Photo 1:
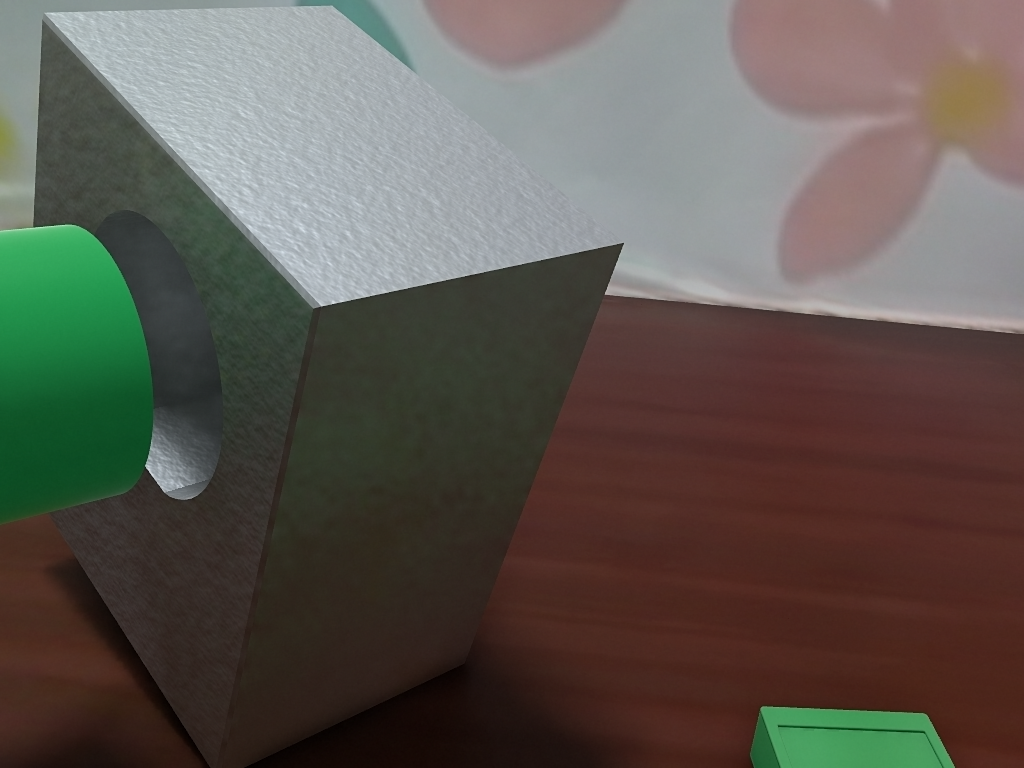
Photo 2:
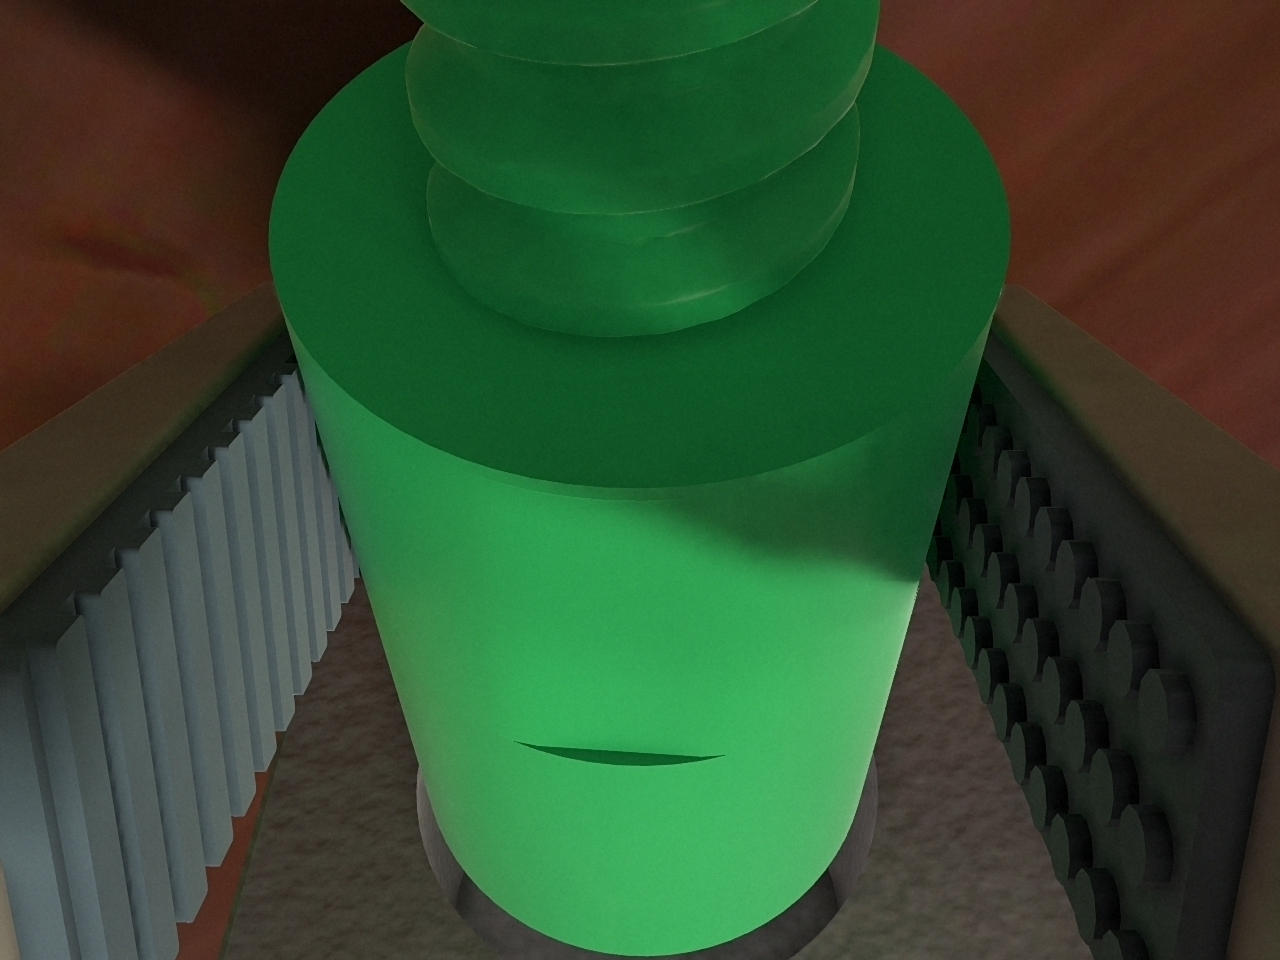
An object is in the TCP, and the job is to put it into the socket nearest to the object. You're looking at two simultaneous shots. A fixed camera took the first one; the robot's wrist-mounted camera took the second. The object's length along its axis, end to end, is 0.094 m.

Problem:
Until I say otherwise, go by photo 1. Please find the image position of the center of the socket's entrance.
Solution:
[148, 357]
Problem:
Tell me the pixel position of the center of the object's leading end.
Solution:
[87, 361]
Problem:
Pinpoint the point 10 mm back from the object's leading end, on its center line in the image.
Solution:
[22, 372]
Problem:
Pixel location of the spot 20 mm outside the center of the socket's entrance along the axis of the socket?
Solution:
[23, 384]
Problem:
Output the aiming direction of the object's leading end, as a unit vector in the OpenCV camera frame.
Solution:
[0.73, -0.18, 0.66]
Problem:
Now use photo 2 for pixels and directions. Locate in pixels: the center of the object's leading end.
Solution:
[644, 736]
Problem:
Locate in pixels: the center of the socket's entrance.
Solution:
[647, 771]
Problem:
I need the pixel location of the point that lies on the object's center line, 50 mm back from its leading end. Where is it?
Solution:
[640, 392]
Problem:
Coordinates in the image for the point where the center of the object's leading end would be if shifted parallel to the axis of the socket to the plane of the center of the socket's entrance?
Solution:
[644, 788]
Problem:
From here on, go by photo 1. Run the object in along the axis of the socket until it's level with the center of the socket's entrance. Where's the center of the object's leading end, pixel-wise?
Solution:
[150, 348]
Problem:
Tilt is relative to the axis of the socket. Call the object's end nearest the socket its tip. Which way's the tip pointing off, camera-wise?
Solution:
Away from the camera.
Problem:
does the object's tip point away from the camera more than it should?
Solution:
yes
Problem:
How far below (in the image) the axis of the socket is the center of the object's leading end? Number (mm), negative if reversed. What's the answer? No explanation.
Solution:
-1.4
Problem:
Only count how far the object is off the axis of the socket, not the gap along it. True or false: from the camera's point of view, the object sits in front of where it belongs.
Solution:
True
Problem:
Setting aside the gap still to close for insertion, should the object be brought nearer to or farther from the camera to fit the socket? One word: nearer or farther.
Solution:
farther
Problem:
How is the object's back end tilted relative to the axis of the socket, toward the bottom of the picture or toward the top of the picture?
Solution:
up
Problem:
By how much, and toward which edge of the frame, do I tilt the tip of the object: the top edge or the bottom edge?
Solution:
2° toward the top edge
